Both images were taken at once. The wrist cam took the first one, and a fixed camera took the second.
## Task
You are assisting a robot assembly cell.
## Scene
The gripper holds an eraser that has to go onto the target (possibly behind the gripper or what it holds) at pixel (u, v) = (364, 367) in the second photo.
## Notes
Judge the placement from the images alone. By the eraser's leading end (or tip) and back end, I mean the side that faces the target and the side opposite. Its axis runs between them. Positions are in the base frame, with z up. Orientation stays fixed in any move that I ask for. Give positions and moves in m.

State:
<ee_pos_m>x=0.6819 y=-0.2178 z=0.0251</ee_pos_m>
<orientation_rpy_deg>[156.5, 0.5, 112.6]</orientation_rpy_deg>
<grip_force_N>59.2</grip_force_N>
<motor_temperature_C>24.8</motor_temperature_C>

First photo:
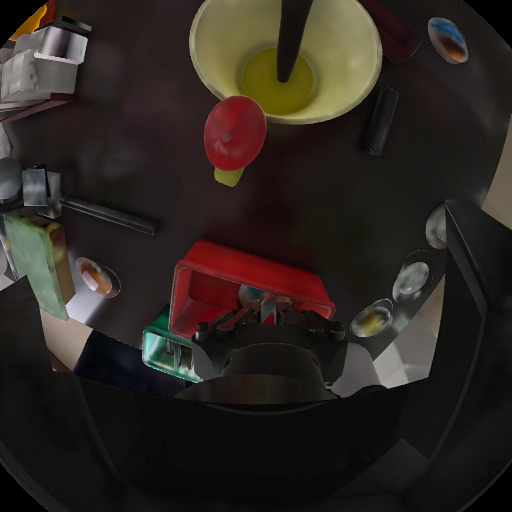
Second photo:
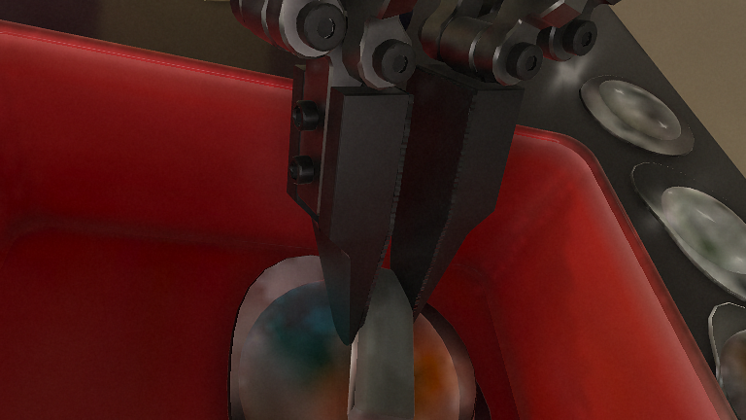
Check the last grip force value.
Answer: 59.2 N
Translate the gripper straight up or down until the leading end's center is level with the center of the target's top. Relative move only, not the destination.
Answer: x=0.0000 y=0.0000 z=-0.0088
